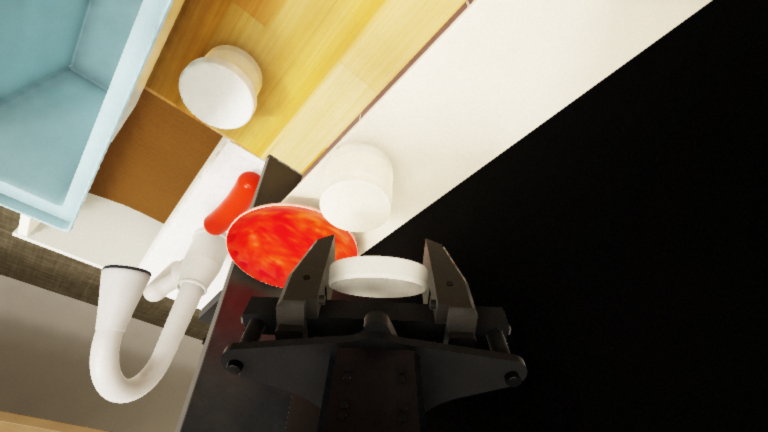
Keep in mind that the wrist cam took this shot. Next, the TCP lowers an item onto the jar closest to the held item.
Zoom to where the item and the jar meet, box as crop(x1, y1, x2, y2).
crop(260, 110, 500, 350)
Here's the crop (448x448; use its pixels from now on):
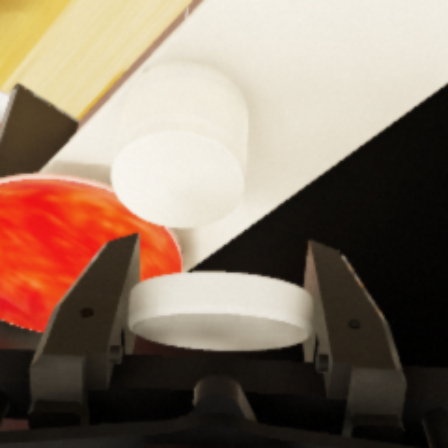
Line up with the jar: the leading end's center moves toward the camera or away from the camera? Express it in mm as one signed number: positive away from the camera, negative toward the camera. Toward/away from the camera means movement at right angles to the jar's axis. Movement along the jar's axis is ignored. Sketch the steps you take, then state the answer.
Leading end at (221, 298), jar at (178, 184)
Gap along the axis ≈ 42.3 mm
Pushed straight on, it lands at (227, 179)
Its miss has a component of 8.9 px toward the camera
Scale that way ≈ 2.46 px/mm
Offset = 8.9 / 2.46 = 3.6 mm
Answer: +3.6
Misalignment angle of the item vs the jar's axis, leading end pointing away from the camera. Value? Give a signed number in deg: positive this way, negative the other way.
-22
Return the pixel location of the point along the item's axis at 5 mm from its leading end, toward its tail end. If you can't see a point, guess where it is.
(220, 318)
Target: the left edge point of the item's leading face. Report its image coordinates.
(130, 293)
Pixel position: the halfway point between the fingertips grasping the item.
(222, 275)
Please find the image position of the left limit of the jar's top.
(110, 178)
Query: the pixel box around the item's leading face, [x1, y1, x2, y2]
[130, 271, 313, 319]
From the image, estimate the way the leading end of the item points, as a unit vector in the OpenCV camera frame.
[0.04, -0.92, 0.39]
